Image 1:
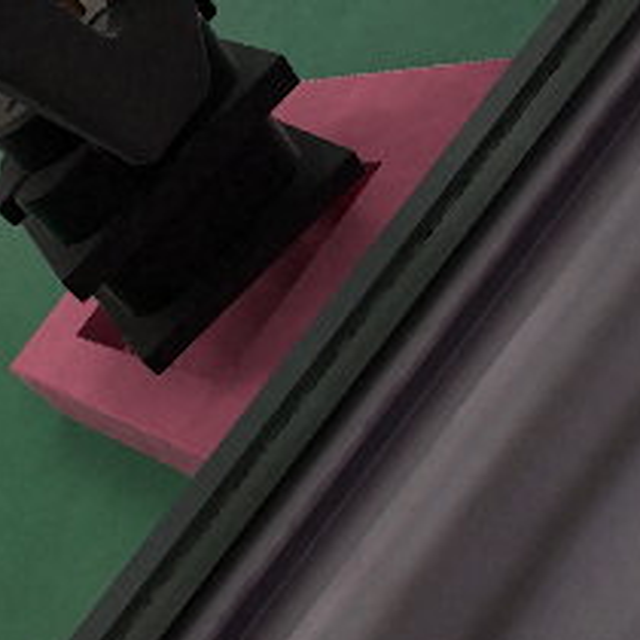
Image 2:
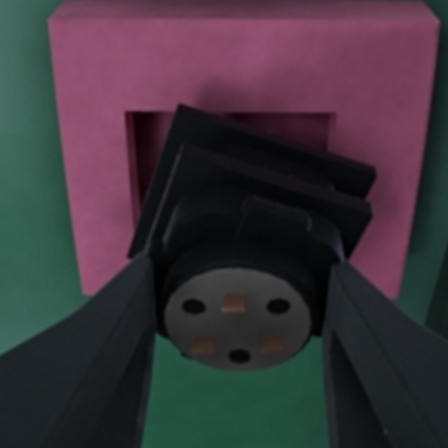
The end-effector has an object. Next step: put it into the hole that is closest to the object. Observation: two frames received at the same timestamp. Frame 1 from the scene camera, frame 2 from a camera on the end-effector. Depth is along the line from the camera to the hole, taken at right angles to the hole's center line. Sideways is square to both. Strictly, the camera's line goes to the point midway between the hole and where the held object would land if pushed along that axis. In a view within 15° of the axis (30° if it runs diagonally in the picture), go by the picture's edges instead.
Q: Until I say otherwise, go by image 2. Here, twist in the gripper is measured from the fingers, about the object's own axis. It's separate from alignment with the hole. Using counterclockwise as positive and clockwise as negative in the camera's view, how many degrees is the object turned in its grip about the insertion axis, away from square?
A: -18°
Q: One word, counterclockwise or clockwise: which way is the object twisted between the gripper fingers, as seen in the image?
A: clockwise
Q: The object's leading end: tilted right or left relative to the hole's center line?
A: Right
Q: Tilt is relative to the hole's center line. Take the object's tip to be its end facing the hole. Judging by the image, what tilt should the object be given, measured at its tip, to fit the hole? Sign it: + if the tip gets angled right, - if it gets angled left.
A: -2°
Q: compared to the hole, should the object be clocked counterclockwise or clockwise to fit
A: counterclockwise
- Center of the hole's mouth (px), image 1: x=212, y=258
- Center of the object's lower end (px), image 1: x=205, y=233
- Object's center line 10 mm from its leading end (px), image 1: x=167, y=189
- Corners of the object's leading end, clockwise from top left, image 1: x=244, y=116, x=368, y=170, x=158, y=378, x=85, y=280
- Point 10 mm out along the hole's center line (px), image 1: x=178, y=216
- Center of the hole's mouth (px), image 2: x=229, y=196
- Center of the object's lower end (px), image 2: x=246, y=211
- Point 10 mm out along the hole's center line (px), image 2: x=228, y=221
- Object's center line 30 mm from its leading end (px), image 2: x=239, y=303
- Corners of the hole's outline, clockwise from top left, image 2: x=123, y=110, x=337, y=112, x=322, y=268, x=136, y=265
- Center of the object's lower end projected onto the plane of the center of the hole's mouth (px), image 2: x=246, y=195
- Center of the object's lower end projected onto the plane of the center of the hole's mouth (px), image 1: x=226, y=259
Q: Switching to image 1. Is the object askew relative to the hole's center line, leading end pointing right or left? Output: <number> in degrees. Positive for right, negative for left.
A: 1
